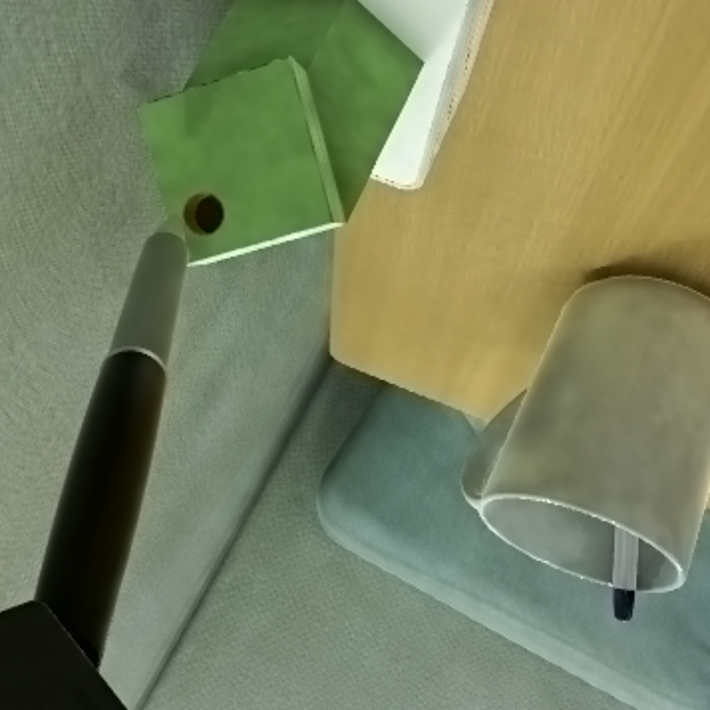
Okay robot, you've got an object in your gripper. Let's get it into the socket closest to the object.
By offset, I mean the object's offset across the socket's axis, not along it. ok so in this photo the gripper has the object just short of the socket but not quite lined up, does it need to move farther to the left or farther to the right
farther to the right
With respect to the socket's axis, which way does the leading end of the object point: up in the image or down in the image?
Up
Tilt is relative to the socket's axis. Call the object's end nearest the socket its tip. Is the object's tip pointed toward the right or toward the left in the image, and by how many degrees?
Toward the left, 8°
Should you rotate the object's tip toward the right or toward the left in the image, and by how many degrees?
Toward the right, 8°
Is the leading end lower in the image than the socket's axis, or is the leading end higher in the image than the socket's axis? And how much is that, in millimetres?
Lower, 1.1 mm
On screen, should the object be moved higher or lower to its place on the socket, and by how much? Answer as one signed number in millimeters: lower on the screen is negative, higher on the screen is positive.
+1.1 mm
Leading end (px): [175, 217]
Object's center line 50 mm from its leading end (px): [146, 325]
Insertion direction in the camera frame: [0.23, -0.11, 0.97]
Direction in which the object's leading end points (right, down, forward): [0.08, -0.53, 0.84]
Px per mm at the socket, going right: 3.9
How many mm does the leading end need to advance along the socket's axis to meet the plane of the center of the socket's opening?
Can't tell exactly from nearly end-on: about 10 to 37 mm. A side view would settle it.
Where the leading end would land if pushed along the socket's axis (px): [193, 218]
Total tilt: 27°
